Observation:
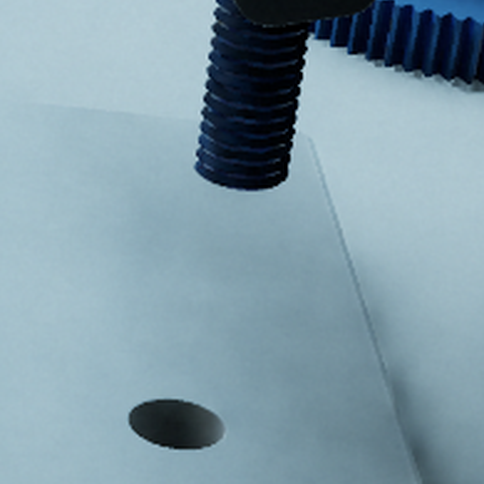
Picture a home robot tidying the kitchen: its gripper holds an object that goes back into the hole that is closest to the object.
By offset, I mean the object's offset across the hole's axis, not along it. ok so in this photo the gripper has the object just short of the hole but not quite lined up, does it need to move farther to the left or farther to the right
farther to the left
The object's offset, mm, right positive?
2 mm
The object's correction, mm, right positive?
-2 mm
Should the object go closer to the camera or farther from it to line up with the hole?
Closer
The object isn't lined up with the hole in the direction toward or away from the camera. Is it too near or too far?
Too far
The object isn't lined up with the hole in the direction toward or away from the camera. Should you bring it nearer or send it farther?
Nearer
